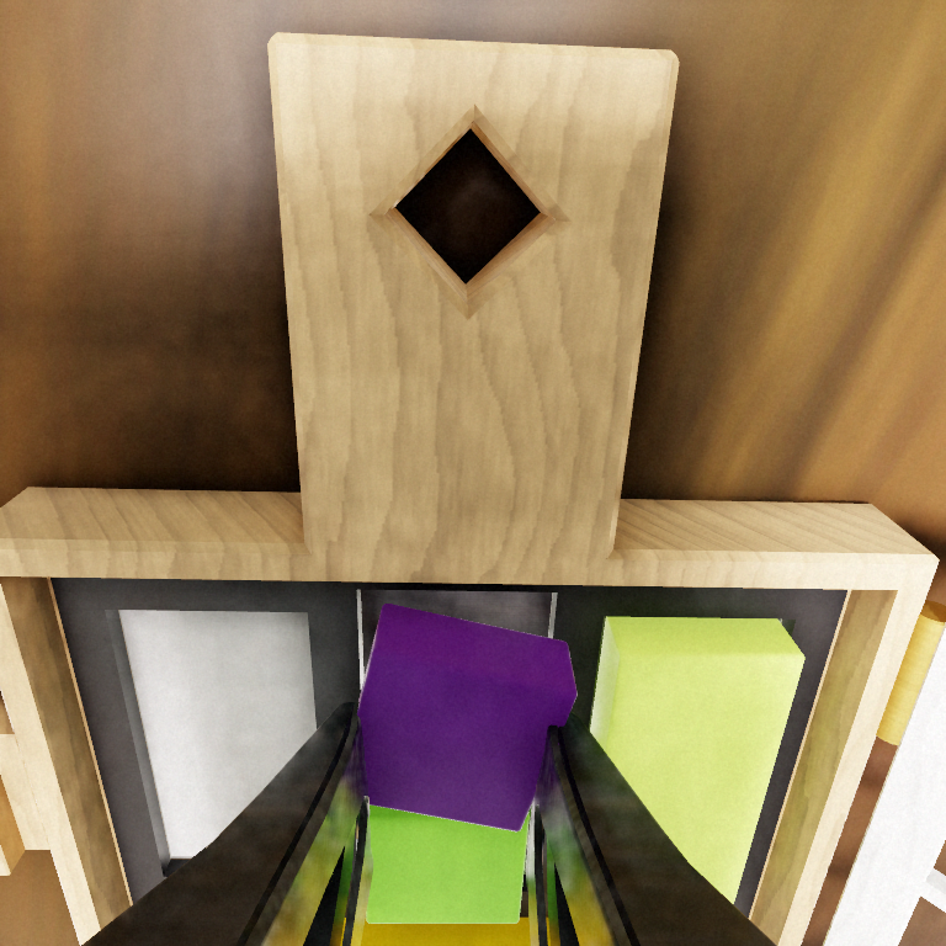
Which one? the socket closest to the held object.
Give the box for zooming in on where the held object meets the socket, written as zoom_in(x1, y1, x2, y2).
zoom_in(280, 540, 650, 910)
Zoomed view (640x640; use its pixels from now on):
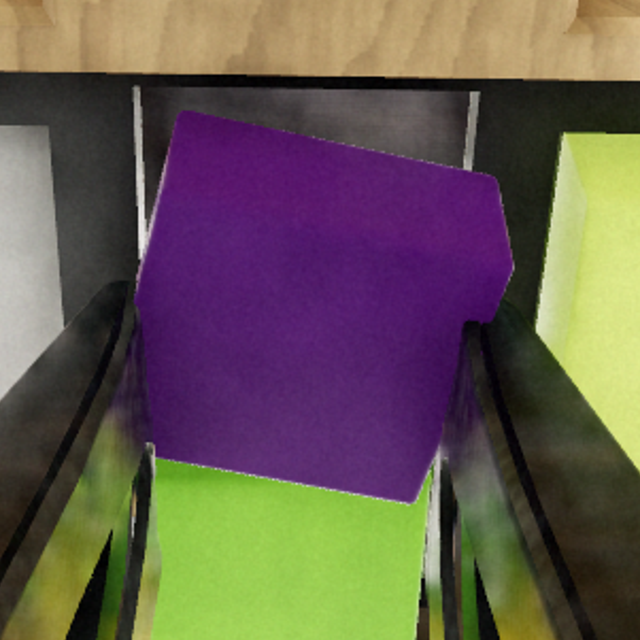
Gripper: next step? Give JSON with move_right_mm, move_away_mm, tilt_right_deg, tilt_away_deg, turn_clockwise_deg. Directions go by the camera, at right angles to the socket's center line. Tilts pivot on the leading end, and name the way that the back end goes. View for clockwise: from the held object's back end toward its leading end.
{"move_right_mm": 0.1, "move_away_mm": 0.0, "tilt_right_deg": 2, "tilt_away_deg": -1, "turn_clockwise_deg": -13}
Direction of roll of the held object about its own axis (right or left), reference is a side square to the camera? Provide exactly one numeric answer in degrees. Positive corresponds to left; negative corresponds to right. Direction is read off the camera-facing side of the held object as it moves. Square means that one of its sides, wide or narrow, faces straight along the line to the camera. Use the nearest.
-12
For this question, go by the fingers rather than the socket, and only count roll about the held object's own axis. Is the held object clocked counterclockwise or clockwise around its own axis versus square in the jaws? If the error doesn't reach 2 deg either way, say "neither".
Clockwise
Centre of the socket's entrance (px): (303, 226)
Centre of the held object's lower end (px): (301, 263)
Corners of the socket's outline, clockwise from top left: (131, 85), (481, 90), (454, 351), (142, 349)
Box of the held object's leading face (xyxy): [119, 103, 499, 402]
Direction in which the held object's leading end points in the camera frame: [0.00, -0.42, 0.91]
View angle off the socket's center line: 40 deg
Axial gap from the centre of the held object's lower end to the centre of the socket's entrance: 5 mm
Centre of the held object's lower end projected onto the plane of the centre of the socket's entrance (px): (301, 226)
